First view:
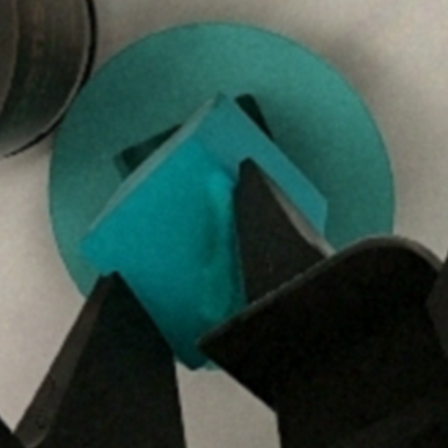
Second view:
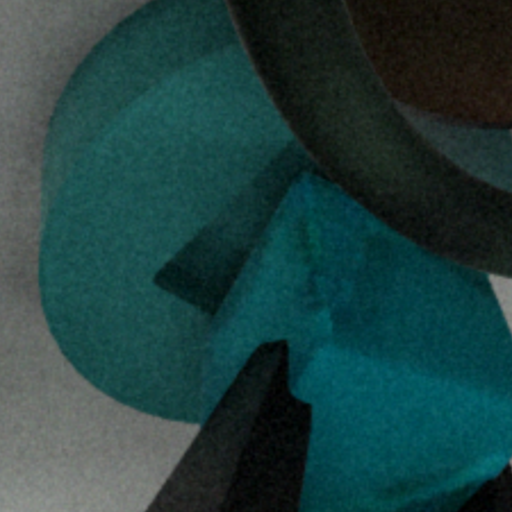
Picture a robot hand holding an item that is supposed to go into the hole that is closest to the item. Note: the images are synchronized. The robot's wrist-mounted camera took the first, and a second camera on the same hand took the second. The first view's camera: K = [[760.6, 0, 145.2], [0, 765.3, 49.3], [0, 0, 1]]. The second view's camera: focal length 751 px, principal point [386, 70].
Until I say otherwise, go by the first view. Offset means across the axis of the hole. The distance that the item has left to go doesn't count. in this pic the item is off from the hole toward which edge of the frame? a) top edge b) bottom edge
a
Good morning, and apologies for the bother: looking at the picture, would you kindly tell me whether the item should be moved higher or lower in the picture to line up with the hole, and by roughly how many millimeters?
Lower, by 3.0 mm
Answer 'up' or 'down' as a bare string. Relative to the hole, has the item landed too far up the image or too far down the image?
up
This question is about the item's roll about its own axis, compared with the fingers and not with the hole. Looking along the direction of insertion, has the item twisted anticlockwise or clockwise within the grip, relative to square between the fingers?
anticlockwise
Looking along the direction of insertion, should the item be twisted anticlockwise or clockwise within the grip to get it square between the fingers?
clockwise
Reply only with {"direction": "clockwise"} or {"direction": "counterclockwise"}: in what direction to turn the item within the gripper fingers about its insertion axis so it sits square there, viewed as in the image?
{"direction": "clockwise"}
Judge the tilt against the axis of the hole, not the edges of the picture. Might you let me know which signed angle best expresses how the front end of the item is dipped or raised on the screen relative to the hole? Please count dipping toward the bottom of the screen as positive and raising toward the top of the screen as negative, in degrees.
-8°
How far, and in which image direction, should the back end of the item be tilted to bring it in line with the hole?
7° to the right
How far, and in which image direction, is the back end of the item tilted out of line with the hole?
7° to the left
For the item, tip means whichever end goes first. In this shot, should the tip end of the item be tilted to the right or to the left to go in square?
It should be tilted to the left.
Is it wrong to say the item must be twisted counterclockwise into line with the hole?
Yes
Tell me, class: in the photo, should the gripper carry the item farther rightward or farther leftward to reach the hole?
It should carry it farther leftward.
